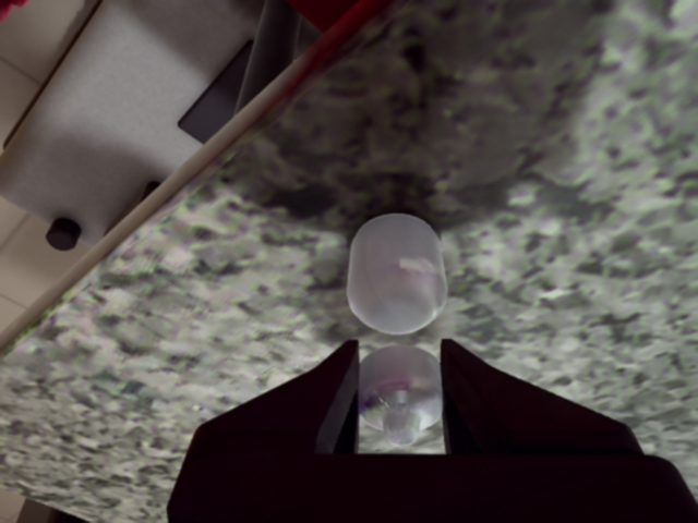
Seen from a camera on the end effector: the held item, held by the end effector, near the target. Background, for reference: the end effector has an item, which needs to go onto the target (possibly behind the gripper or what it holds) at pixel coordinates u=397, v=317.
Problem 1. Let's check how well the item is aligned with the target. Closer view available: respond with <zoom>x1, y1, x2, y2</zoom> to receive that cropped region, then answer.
<zoom>240, 250, 500, 510</zoom>
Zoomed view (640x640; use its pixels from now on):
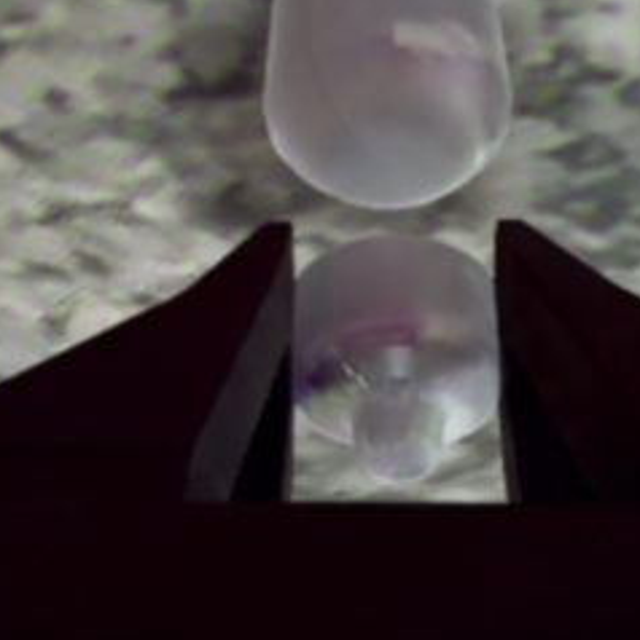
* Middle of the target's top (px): (389, 167)
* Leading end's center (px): (393, 296)
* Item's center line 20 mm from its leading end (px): (399, 456)
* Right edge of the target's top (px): (463, 165)
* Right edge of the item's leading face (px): (498, 294)
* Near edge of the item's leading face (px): (391, 229)
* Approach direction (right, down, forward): [0.03, -0.70, 0.71]
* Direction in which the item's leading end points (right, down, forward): [0.03, -0.69, 0.72]
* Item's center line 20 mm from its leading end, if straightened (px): (398, 458)
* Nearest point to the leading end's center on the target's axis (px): (393, 287)
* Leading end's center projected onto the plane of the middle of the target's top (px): (389, 176)

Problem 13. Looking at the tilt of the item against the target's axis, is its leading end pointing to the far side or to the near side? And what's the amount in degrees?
Far side, 1°

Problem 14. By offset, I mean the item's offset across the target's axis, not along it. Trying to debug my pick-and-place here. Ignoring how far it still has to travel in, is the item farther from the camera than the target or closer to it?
Farther

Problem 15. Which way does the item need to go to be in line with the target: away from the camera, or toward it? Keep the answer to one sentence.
It needs to go toward the camera.
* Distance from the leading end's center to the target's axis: 2 mm
